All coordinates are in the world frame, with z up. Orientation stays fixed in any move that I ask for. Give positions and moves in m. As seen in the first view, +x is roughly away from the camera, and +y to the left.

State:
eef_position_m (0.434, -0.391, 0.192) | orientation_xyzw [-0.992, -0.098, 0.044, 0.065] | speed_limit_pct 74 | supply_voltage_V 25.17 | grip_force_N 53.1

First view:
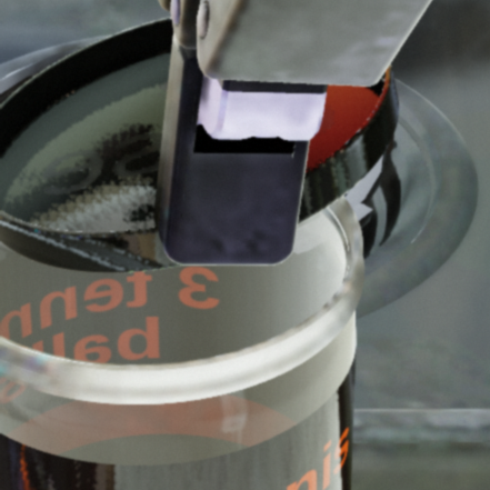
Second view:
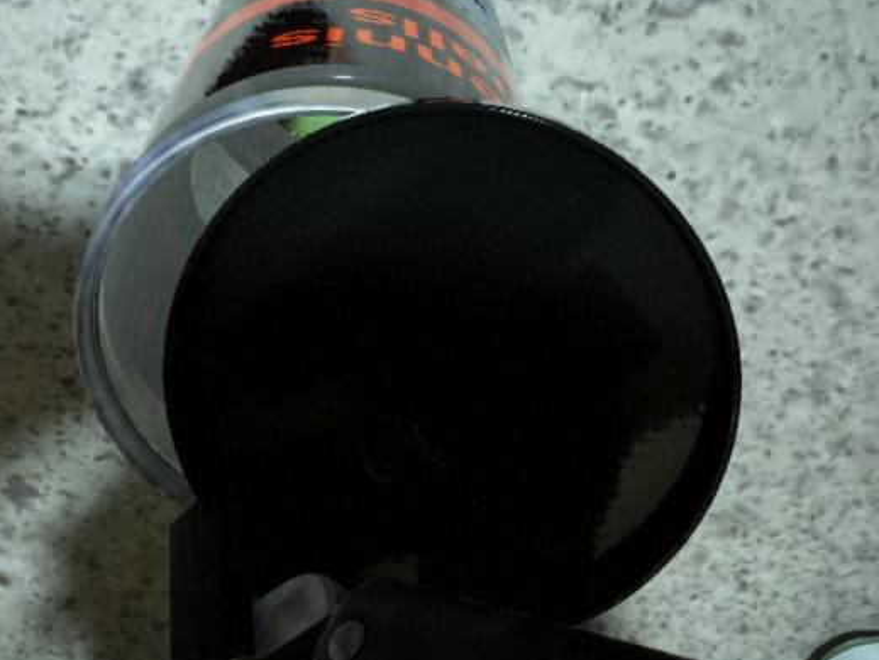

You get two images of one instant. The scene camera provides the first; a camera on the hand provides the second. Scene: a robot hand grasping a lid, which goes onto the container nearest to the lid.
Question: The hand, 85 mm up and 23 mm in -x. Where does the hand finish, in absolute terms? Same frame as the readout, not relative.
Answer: (0.411, -0.391, 0.277)
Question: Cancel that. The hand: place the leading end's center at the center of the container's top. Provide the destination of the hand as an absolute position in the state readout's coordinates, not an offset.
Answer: (0.419, -0.384, 0.183)
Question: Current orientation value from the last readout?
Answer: [-0.992, -0.098, 0.044, 0.065]
